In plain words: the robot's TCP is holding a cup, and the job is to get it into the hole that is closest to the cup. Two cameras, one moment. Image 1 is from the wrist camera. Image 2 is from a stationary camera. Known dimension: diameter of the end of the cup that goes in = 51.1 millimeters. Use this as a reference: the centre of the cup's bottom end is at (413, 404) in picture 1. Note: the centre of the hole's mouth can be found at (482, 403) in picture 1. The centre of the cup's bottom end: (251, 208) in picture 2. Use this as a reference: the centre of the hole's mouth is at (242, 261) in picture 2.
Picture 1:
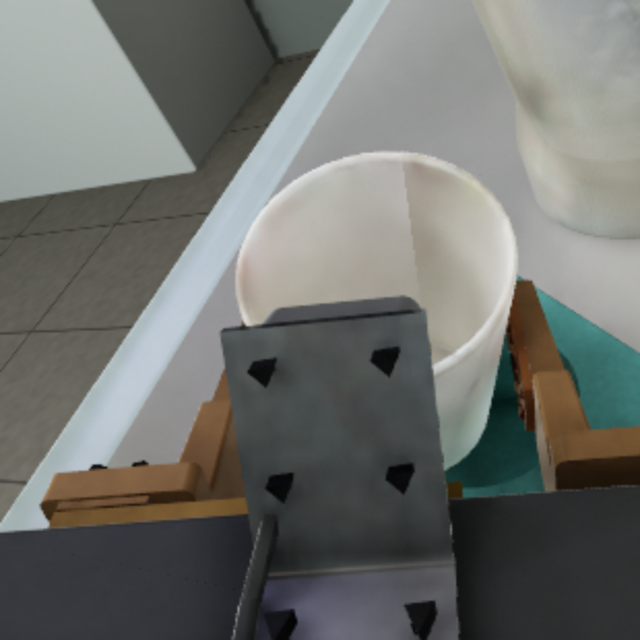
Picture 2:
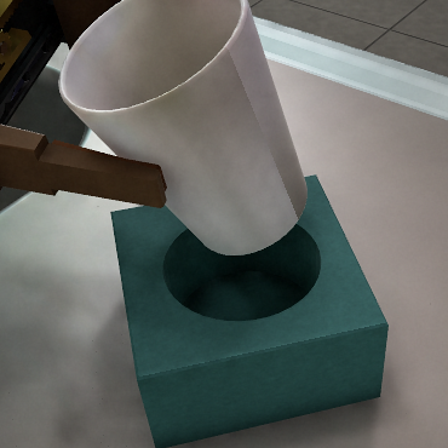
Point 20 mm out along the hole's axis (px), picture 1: (462, 359)
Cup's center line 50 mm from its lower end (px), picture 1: (390, 318)
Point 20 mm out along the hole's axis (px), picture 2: (238, 219)
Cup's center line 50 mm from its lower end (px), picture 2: (189, 106)
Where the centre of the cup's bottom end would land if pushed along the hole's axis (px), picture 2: (253, 227)
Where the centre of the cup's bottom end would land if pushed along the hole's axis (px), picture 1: (423, 424)
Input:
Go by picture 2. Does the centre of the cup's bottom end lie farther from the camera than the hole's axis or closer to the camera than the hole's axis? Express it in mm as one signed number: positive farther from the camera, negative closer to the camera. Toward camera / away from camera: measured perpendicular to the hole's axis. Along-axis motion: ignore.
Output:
17.9
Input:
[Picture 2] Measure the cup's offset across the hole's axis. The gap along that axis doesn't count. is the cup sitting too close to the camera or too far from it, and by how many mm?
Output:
too far from the camera, 17.9 mm
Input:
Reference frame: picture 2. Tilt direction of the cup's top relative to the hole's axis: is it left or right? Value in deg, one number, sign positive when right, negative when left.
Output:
-20
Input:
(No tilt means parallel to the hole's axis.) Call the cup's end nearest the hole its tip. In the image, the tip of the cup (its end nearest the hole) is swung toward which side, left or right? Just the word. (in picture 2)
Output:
right
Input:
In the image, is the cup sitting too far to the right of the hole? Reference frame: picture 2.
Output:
Yes
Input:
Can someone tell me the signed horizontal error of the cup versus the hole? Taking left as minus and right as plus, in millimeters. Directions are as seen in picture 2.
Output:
+5.0 mm
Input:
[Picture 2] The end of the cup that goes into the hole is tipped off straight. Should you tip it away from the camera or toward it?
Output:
toward
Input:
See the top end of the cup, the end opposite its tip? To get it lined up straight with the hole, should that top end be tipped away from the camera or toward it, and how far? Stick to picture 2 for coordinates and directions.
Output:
Away from the camera, 5 degrees.
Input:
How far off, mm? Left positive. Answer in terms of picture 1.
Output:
18.3 mm
